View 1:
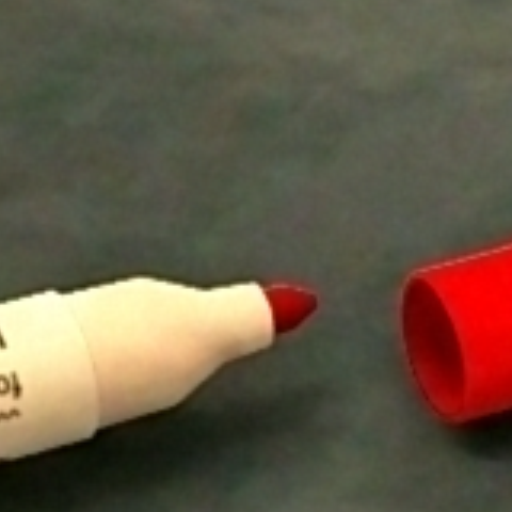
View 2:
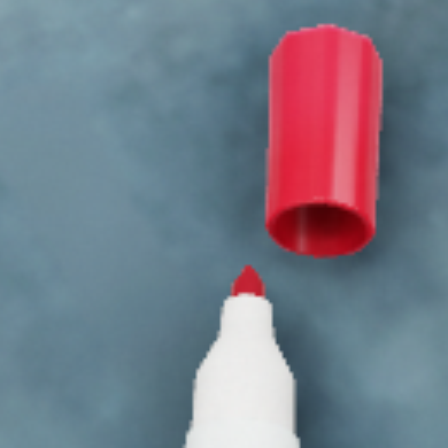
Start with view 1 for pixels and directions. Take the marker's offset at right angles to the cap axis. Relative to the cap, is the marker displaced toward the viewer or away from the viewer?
Away from the viewer

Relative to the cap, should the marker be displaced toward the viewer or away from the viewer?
Toward the viewer

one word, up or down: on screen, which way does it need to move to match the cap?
down

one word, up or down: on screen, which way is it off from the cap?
up

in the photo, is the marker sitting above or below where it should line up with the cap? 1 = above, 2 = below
1

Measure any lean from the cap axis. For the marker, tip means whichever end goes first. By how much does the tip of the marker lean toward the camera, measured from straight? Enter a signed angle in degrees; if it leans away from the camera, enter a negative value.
-2°

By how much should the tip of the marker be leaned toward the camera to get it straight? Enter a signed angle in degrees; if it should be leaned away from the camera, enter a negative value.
2°
